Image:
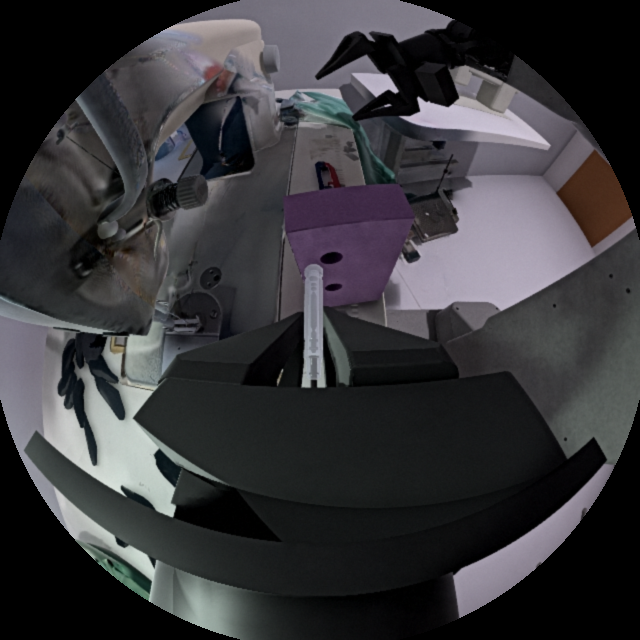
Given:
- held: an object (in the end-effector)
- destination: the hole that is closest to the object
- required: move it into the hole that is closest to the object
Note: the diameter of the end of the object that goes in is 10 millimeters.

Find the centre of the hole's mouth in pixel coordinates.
[331, 258]
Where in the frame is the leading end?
[313, 267]
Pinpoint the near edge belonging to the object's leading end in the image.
[312, 262]
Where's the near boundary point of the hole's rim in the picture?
[330, 252]
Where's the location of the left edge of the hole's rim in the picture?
[320, 260]
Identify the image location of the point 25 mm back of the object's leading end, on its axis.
[313, 310]
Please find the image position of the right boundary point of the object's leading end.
[322, 266]
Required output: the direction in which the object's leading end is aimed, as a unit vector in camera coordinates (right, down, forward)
[-0.01, -0.95, 0.30]
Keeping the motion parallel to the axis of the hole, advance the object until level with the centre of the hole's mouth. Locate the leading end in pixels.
[313, 264]
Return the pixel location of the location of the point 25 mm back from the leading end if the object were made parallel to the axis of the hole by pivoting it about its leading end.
[319, 310]
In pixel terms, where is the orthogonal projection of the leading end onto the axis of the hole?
[331, 260]
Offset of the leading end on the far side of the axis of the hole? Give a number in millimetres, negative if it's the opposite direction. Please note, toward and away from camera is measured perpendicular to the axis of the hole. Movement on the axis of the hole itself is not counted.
4.0
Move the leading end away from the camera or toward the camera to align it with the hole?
toward
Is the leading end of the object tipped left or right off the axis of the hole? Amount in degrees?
right, 7°
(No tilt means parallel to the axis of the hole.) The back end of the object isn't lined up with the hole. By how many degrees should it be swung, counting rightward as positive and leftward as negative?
+7°
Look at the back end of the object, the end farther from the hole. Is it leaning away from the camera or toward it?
Toward it
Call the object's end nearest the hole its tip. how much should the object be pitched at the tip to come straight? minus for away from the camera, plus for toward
+2°
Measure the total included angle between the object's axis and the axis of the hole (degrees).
7°
